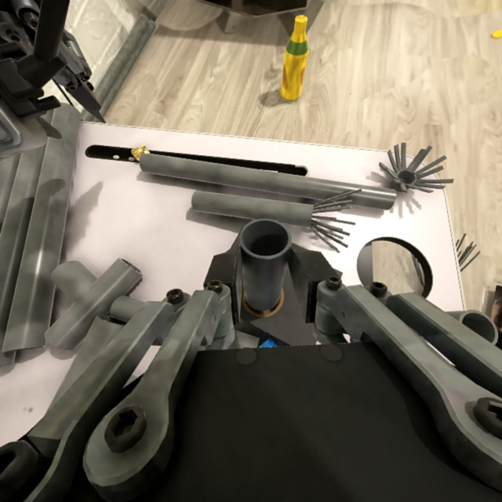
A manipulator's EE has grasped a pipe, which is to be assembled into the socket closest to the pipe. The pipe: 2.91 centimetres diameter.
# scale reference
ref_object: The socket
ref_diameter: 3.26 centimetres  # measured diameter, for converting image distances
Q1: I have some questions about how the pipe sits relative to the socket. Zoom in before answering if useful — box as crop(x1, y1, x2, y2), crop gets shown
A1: crop(230, 210, 350, 330)
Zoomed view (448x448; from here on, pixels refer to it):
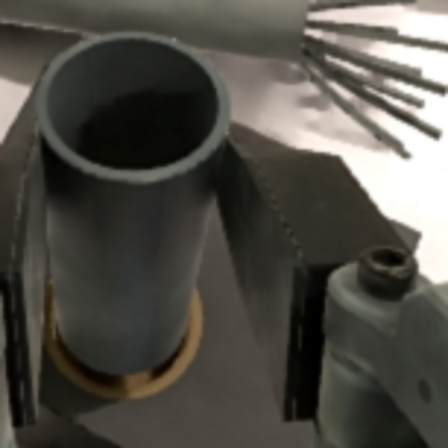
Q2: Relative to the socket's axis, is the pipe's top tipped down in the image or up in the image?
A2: up
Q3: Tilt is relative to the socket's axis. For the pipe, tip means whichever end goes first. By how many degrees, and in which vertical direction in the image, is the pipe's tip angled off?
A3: 17° down
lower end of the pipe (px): (121, 311)
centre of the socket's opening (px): (121, 315)
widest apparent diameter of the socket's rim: 143 px
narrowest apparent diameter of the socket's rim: 140 px
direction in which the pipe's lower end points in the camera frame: [0.02, 0.59, 0.81]
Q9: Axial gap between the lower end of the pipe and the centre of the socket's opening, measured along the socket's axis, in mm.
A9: Unclear from nearly end-on: about 4 to 24 mm. A side view would help.
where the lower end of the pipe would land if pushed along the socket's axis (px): (120, 316)
